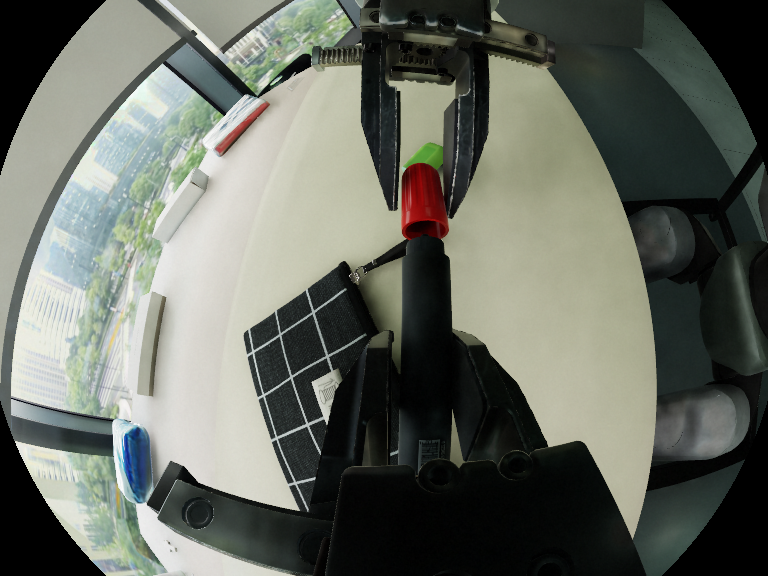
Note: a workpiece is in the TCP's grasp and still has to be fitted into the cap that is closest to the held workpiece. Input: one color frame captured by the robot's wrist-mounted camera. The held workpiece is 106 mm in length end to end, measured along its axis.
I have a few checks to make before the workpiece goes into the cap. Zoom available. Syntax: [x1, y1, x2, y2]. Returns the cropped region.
[310, 180, 500, 370]
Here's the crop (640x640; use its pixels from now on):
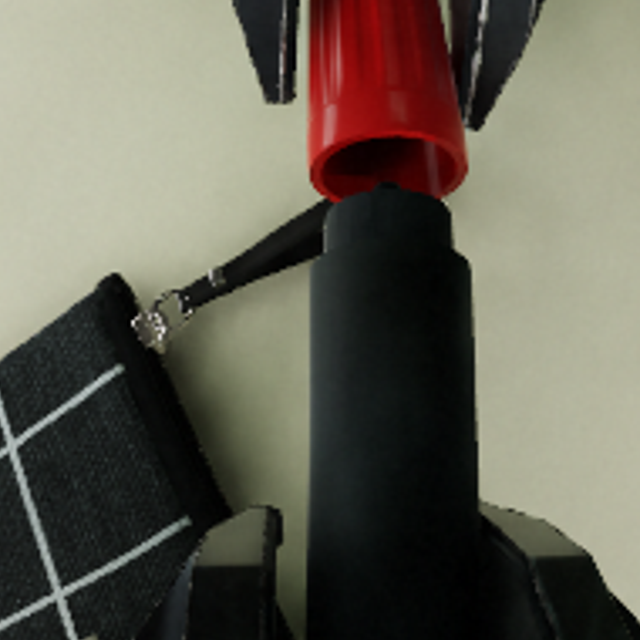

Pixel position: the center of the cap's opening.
(388, 173)

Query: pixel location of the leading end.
(387, 183)

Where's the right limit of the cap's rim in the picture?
(457, 169)

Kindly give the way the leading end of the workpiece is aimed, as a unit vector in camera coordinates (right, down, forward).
[0.03, -0.95, 0.32]

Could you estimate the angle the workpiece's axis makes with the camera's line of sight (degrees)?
60 degrees

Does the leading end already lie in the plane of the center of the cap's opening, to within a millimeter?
yes

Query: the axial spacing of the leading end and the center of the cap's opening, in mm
0 mm

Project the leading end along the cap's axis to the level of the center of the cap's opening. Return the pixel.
(386, 180)

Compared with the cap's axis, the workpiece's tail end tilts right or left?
left

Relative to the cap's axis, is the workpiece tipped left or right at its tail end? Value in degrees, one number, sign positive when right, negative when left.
-2

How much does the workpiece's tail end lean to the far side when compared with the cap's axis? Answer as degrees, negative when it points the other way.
0

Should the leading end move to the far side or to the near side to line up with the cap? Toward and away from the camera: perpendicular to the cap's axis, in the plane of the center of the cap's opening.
near side

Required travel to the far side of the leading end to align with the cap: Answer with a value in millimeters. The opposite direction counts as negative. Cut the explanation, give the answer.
-2

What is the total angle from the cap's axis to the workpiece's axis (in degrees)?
2 degrees
